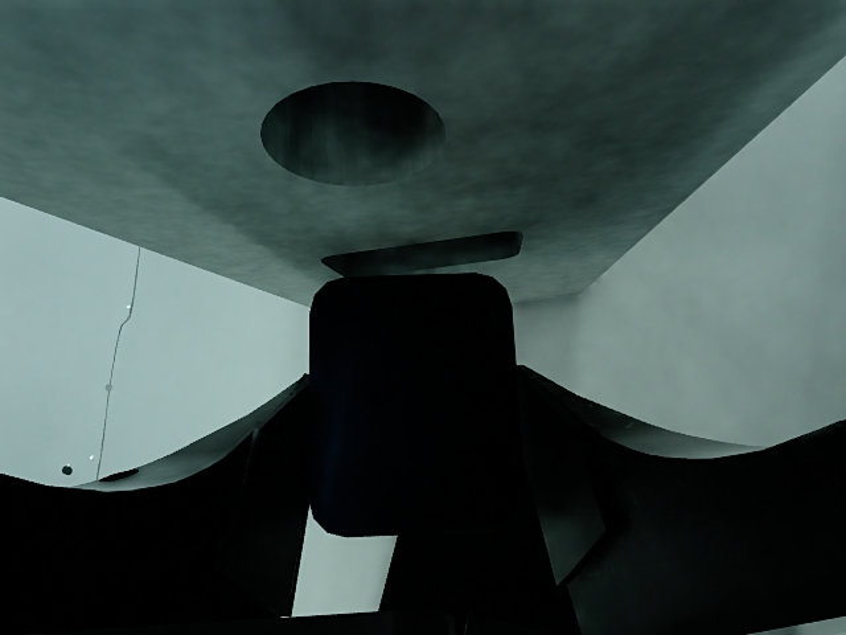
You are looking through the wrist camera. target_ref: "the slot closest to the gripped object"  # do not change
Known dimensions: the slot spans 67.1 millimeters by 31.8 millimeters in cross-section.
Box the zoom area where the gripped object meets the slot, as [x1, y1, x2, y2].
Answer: [220, 130, 620, 530]
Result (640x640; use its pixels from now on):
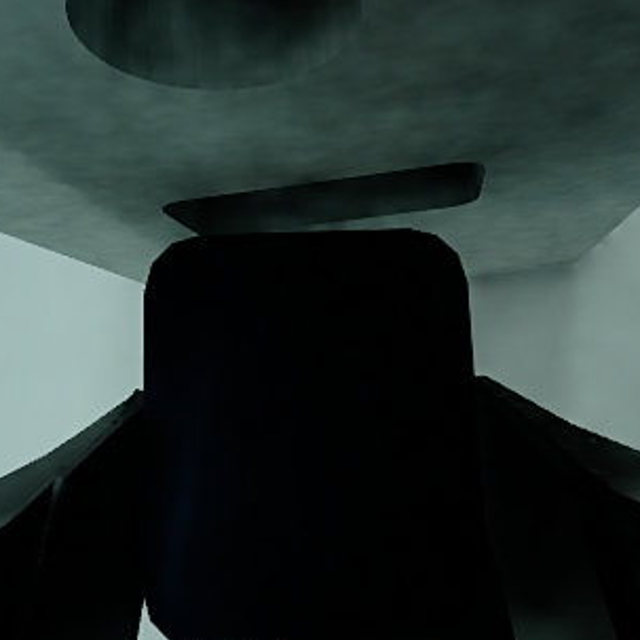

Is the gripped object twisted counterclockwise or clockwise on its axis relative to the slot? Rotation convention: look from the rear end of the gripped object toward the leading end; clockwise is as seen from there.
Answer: Clockwise
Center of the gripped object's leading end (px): (305, 242)
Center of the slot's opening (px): (326, 204)
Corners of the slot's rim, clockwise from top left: (151, 204), (488, 158), (478, 203), (204, 239)
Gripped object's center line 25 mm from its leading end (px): (309, 356)
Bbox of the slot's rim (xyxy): [151, 158, 488, 239]
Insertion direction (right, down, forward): [-0.09, -0.99, 0.15]
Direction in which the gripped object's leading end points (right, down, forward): [-0.04, -0.99, 0.16]

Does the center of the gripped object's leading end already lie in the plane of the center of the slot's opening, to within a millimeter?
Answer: No
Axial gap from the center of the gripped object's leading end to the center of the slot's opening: 0.76 cm
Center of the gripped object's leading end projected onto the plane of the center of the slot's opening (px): (302, 209)
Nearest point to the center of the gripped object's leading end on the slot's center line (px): (329, 238)
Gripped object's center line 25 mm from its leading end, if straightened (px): (315, 355)
